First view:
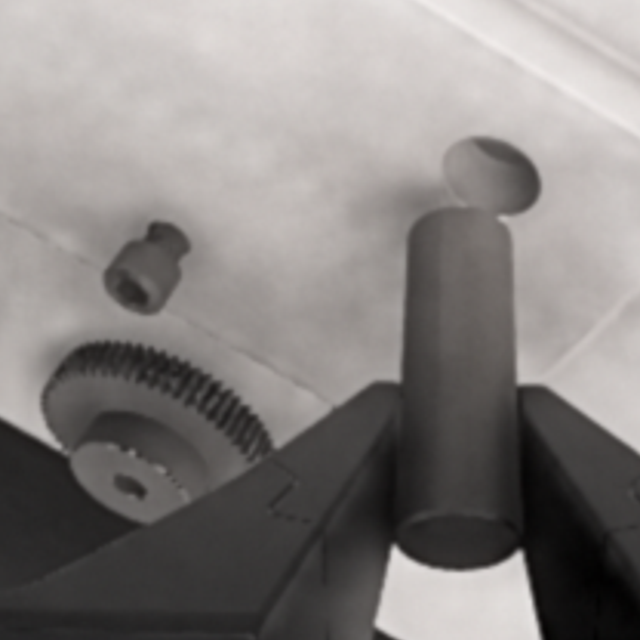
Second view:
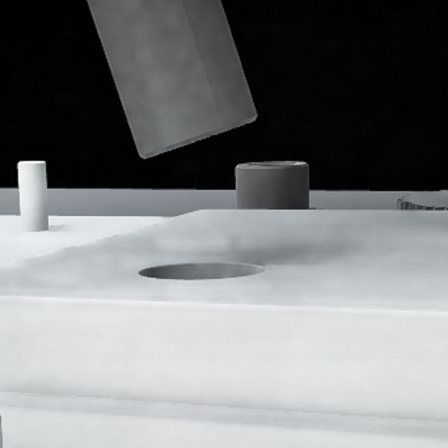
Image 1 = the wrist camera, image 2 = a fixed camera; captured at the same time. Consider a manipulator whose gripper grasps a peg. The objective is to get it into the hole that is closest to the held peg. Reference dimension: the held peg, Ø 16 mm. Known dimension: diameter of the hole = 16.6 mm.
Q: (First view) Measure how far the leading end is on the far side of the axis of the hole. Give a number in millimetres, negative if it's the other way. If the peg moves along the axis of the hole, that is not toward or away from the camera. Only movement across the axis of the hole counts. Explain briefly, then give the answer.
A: The first view: leading end at (459,239), hole at (490,178)
The second view: leading end at (199,139), hole at (202,270)
Let g be the gap along the axis, d the offset away from the first view's camera, and s the offset to the right in the first view
s ≈ -0.6 mm
In the first view it looks 10.3 mm out along the axis: 0.7 g + 0.72 d = 10.3
In the second view it looks 16.8 mm out along the axis: 0.99 g + 0.14 d + 0.03 s = 16.8
Solving: g = 17.4 mm, d = -2.6 mm
So: -2.6

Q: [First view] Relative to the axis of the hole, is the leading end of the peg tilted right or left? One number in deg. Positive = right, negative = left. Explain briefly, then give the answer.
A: Leading end at (459,239)
30 mm back along its center line: (458,409)
If it were straight, that would be at (394,391)
The difference has a component of 66.2 px right
At about 7.49 px/mm, that's 66.2 / 7.49 = 8.8 mm
Its back end leans asin(8.8 / 30) = 17° that way, so its leading end points left
So: -17
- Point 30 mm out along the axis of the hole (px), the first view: (433,310)
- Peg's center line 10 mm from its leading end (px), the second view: (174,64)
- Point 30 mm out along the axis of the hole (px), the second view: (196,39)
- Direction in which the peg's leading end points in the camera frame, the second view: [0.32, 0.93, 0.16]
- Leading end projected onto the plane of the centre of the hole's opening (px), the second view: (203,272)
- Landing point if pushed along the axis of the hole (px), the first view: (491,167)
